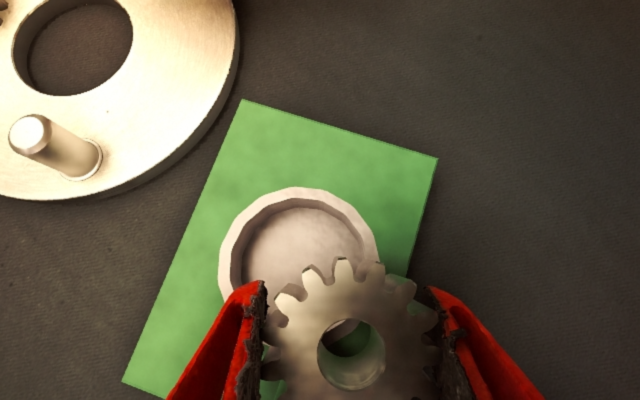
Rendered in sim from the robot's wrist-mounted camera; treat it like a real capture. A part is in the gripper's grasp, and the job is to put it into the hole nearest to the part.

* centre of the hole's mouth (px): (298, 265)
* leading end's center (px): (344, 329)
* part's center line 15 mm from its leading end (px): (348, 342)
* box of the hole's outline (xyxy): [230, 198, 368, 338]
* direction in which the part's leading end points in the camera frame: [0.01, 0.14, 0.99]
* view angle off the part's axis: 12°
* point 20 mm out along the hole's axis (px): (292, 260)
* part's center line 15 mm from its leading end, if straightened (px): (347, 337)
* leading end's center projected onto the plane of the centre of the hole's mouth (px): (344, 328)

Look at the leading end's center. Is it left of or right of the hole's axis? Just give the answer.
right

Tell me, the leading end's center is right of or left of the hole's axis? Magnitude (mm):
14.1 mm right

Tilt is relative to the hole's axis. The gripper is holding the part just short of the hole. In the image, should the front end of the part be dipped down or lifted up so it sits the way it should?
down

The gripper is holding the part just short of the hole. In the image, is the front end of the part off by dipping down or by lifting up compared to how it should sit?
up

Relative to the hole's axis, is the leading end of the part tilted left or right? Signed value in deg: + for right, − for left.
-1

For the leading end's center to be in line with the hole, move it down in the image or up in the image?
up
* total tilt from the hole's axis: 5°
